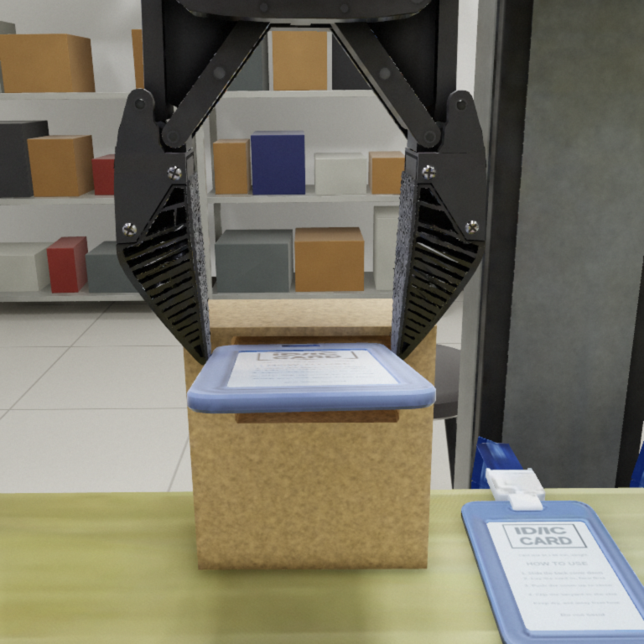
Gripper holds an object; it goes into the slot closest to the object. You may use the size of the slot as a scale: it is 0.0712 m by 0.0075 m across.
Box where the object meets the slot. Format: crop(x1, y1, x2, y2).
crop(140, 270, 480, 610)
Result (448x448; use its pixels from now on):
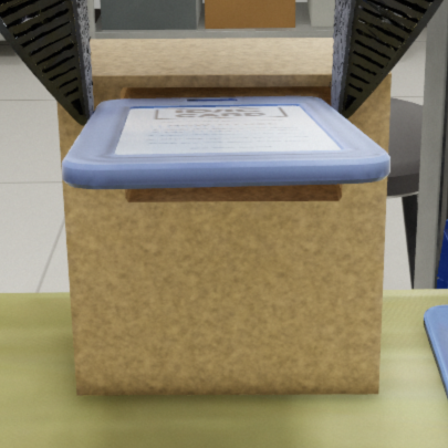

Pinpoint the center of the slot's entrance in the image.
(232, 98)

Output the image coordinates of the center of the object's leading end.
(210, 105)

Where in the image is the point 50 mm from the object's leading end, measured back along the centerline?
(217, 129)

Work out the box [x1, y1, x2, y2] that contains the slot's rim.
[119, 86, 344, 110]

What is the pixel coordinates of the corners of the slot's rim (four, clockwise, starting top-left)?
(119, 87), (344, 86), (344, 108), (121, 110)

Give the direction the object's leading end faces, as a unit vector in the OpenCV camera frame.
[-0.06, -0.09, 0.99]

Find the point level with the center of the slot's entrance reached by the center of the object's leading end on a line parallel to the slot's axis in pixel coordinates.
(211, 98)

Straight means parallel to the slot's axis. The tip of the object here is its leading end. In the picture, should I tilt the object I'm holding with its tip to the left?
No

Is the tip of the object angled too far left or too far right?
Too far left

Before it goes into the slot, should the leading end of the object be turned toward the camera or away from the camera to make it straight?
toward
